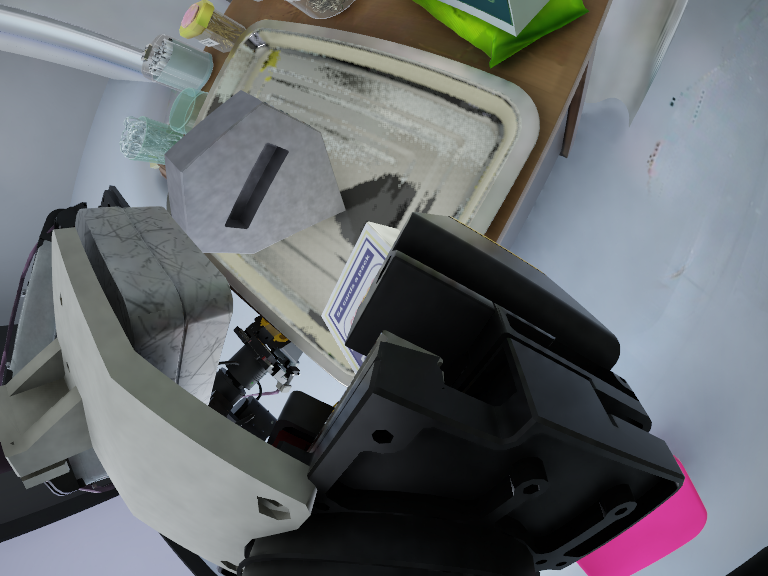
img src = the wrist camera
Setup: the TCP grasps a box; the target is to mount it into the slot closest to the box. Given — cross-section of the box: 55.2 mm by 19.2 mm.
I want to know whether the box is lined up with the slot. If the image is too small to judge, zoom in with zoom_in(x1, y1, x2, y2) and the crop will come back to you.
zoom_in(190, 30, 470, 310)
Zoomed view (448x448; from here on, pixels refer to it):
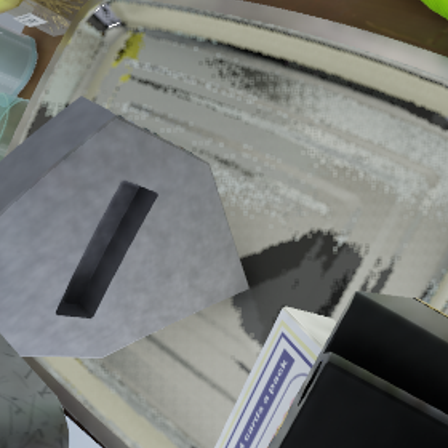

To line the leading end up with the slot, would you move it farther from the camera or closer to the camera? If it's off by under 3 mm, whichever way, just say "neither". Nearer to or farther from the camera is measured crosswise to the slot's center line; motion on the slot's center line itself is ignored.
neither

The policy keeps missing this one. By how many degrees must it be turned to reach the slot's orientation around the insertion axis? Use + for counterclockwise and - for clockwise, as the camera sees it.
-9°

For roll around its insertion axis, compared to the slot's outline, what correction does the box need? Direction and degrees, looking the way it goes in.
Clockwise 9°

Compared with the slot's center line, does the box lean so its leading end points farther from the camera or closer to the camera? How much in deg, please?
Farther, 23 degrees

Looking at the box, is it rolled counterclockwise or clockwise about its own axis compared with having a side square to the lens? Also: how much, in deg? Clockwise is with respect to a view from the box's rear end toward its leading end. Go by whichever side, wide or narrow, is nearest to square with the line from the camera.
Counterclockwise, 35 degrees
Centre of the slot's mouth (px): (105, 253)
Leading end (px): (267, 389)
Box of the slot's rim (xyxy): [54, 179, 159, 318]
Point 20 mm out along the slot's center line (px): (136, 279)
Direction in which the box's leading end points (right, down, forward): [-0.49, -0.60, 0.64]
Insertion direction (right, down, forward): [-0.74, -0.61, 0.29]
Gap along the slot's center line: 86 mm
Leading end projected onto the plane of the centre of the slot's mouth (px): (105, 253)
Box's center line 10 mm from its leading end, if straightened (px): (291, 409)
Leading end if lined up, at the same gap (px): (267, 389)
